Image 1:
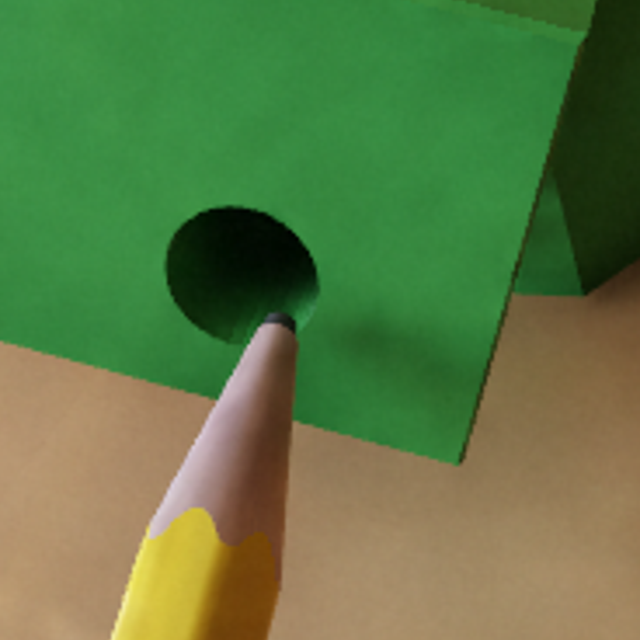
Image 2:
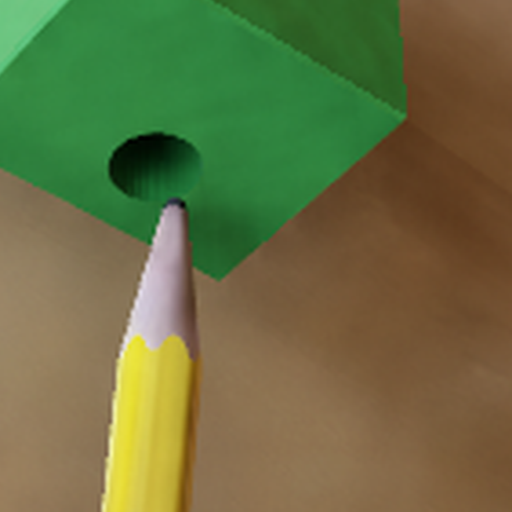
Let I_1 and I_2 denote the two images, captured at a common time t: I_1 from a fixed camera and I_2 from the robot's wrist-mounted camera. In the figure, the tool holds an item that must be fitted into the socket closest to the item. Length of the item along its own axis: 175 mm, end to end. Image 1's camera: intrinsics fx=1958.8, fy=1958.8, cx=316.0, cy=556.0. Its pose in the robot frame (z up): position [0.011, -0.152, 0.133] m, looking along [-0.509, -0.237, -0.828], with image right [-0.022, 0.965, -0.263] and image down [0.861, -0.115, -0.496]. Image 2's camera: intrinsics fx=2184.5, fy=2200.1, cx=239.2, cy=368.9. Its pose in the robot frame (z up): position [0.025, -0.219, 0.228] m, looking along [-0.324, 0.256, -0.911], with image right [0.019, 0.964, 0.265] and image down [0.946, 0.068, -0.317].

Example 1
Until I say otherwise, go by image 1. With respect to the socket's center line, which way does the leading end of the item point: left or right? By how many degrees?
Left, 4 degrees
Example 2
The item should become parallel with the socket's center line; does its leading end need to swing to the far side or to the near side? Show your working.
If it were straight, the item would be seen about 37° from end-on
It's seen about 47° from end-on
Its tail end leans 47 - 37 = 10° to the far side, so its leading end points to the near side
So: Far side
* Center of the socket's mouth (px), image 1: (241, 278)
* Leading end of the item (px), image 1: (283, 319)
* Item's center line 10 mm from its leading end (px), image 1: (239, 465)
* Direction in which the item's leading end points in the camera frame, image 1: [0.20, -0.78, 0.59]
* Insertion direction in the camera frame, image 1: [0.21, -0.65, 0.73]
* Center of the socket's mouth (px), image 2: (155, 168)
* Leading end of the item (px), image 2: (176, 199)
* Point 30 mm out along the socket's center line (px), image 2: (148, 440)
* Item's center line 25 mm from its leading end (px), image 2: (147, 451)
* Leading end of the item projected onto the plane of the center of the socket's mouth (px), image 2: (177, 184)
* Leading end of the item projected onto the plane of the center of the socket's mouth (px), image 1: (290, 300)
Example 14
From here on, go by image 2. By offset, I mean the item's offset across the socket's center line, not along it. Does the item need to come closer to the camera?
Yes.
